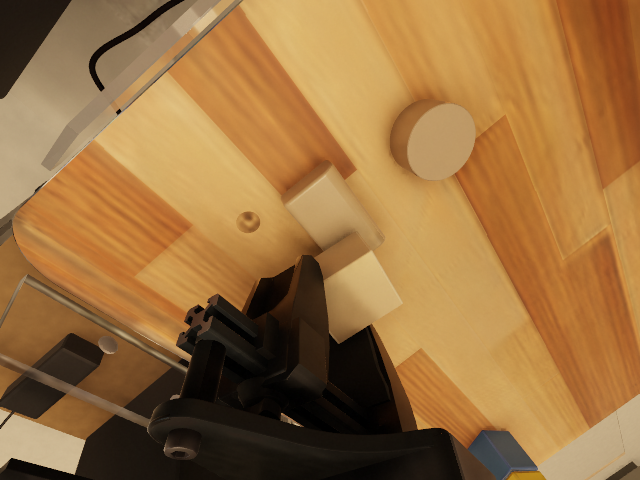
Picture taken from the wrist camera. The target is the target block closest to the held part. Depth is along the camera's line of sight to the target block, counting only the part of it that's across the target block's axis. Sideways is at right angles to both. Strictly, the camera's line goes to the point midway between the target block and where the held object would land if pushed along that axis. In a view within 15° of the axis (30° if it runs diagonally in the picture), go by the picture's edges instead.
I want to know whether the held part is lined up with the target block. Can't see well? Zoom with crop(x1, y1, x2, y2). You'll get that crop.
crop(170, 90, 490, 410)
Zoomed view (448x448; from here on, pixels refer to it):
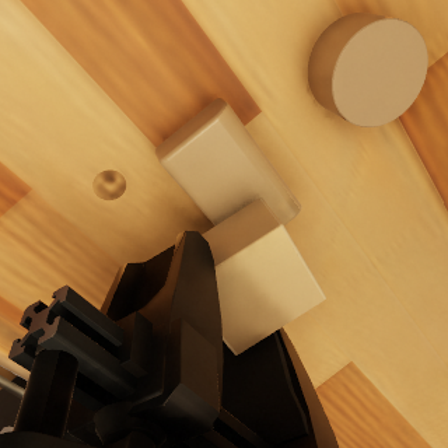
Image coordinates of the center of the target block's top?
(236, 190)
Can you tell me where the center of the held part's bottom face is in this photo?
(238, 259)
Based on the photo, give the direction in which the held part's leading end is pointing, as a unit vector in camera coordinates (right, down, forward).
[-0.25, -0.45, 0.86]
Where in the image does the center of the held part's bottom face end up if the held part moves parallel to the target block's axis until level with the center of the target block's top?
(236, 255)
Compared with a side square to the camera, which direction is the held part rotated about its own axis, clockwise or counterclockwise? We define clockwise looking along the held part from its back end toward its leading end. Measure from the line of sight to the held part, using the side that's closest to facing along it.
counterclockwise
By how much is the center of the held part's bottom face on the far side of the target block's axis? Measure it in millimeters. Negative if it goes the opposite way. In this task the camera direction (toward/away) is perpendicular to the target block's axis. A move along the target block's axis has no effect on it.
18.0
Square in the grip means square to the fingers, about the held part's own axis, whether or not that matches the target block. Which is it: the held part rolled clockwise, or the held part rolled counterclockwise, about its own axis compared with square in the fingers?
clockwise
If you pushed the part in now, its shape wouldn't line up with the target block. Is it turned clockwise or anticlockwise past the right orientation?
It's turned clockwise past it.
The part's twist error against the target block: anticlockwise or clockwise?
The twist error is clockwise.
